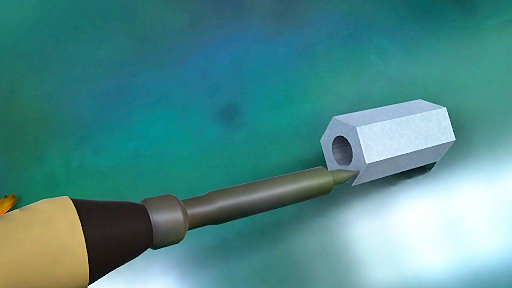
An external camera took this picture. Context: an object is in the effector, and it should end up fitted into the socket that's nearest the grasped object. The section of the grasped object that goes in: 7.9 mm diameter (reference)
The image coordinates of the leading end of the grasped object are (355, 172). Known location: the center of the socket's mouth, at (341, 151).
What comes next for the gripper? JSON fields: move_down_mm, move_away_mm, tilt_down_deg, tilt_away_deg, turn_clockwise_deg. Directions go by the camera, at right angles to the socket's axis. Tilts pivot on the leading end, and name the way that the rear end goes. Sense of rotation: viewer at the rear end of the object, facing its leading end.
{"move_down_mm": -6.9, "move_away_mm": 5.0, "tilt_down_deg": 1, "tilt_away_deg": 3, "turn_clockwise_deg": 0}
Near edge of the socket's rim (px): (351, 148)
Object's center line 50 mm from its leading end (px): (197, 212)
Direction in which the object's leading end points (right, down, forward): [0.83, -0.15, 0.53]
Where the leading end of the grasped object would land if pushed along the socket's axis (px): (358, 171)
